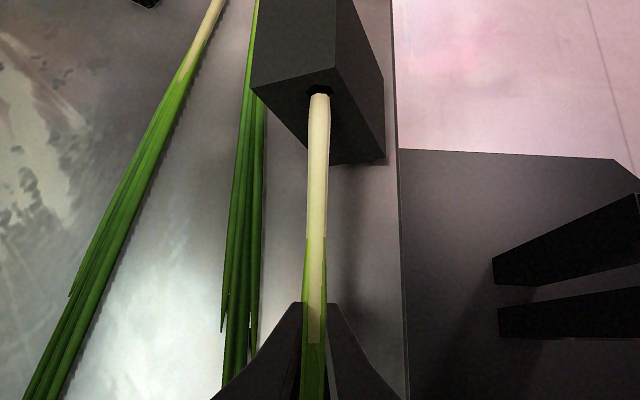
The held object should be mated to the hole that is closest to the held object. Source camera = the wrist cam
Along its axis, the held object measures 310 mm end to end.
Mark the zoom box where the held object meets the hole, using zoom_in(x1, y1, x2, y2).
zoom_in(260, 70, 360, 170)
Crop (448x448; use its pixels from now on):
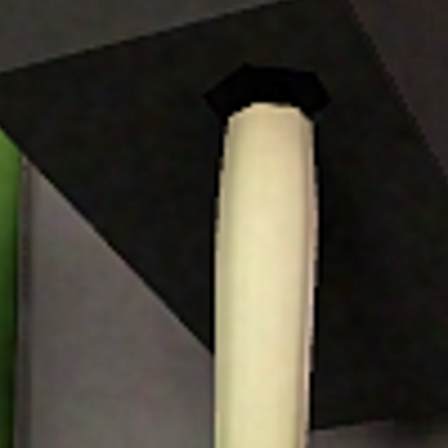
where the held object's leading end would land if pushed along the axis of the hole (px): [270, 102]
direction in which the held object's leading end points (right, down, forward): [0.03, -0.99, 0.17]
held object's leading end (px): [270, 105]
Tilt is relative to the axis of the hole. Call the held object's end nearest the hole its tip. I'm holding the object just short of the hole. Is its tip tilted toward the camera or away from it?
Toward the camera.
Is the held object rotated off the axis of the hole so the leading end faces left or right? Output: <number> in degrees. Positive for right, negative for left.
-0.5
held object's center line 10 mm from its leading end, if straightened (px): [266, 225]
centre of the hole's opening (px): [270, 102]
